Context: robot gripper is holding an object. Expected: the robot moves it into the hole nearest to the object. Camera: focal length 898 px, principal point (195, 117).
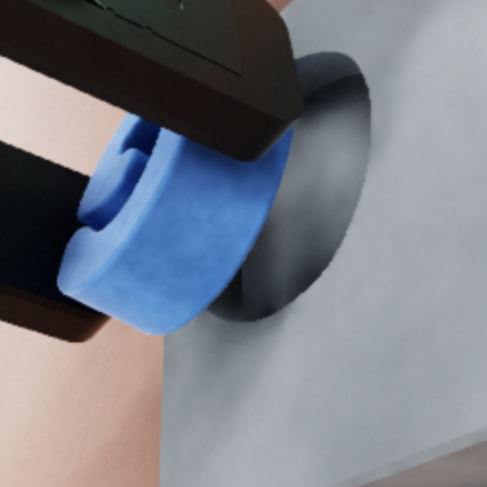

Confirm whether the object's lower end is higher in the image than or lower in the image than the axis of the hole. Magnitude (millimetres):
Lower, 5.9 mm
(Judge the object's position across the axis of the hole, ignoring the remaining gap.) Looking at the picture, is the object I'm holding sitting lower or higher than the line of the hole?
lower
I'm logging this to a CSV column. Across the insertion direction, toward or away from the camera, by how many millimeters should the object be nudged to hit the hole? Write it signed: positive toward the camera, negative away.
-0.7
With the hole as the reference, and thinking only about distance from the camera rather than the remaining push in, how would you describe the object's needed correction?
Further from the camera
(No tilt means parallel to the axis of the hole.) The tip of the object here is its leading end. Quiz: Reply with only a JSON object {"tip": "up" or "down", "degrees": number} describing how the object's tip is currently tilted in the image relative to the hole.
{"tip": "down", "degrees": 7}
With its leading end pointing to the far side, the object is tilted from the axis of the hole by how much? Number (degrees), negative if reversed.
-9
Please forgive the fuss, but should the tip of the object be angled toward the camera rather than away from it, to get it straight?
No
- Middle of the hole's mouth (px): (273, 185)
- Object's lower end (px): (213, 215)
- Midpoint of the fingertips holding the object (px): (179, 180)
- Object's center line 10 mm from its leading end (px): (141, 176)
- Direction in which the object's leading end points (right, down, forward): [0.84, 0.48, 0.27]
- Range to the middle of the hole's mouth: 11.2 cm
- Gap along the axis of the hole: 6.9 mm
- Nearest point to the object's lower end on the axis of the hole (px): (228, 167)
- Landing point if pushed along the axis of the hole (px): (259, 232)
